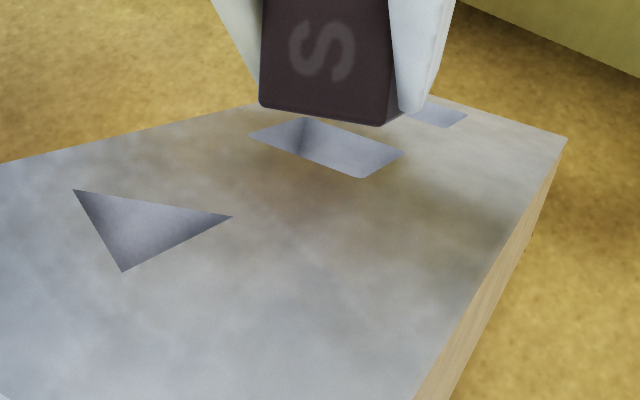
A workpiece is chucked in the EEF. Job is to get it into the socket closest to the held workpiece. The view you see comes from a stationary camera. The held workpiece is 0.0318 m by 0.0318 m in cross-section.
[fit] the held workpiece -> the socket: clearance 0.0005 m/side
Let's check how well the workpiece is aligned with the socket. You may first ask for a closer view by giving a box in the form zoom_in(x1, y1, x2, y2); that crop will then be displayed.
zoom_in(160, 0, 470, 310)
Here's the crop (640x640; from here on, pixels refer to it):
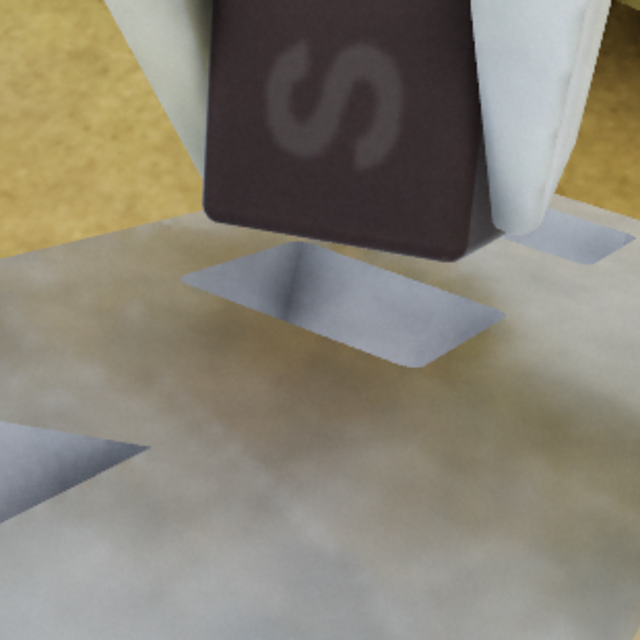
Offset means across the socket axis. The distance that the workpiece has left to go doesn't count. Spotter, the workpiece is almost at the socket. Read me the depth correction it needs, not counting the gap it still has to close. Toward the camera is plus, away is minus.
-5.5 mm
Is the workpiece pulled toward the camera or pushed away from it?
pulled
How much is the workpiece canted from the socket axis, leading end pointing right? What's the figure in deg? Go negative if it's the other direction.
+8
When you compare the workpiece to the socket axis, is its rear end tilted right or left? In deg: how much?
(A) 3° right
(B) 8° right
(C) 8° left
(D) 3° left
C
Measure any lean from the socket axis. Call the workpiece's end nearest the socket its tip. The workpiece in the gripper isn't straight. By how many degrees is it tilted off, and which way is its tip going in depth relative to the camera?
3°, tip toward the camera
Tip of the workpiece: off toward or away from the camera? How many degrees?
Toward, 3°
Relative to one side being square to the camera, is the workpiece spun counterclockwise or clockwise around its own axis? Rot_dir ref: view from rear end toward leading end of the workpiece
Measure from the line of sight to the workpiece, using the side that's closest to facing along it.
Clockwise
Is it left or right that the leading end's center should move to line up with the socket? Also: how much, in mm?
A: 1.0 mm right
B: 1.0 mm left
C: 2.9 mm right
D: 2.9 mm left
B
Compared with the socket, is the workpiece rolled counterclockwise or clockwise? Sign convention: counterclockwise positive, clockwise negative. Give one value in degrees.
+3
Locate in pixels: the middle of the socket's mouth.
(350, 297)
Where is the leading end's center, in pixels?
(375, 223)
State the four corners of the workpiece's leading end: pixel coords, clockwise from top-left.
(196, 223), (310, 188), (537, 224), (458, 269)
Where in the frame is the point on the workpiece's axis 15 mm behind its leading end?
(387, 96)
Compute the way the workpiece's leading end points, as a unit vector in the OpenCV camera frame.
[-0.08, 0.94, 0.33]
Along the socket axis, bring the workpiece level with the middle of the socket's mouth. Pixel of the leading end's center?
(354, 312)
